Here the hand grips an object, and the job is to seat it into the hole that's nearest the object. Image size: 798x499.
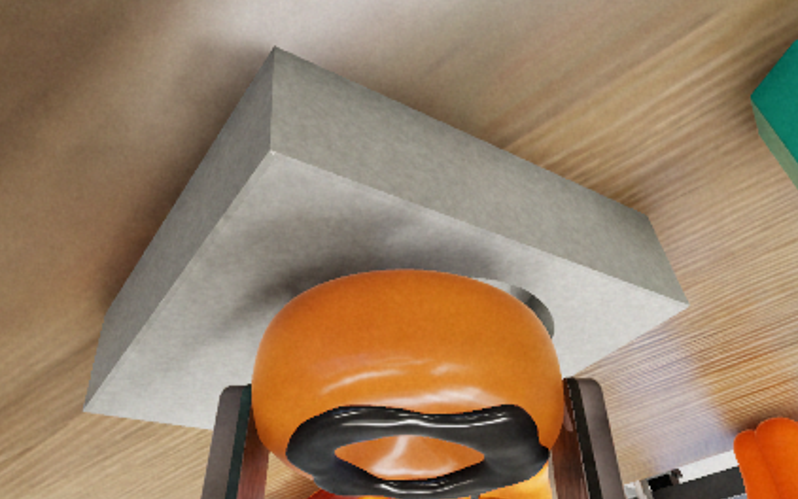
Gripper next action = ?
Tilt the object's rear end 6° right, pivoting on its leading end. Move the object 5 mm right and 25 mm away from the camera. Then guide it straight in.
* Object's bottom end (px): (406,335)
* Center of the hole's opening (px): (432,346)
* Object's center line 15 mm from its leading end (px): (408,405)
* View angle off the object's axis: 63°
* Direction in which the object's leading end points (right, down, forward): [-0.01, -0.75, 0.66]
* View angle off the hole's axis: 63°
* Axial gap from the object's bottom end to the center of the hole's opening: 9 mm
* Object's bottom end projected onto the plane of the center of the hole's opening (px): (402,297)
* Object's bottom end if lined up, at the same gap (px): (437,382)
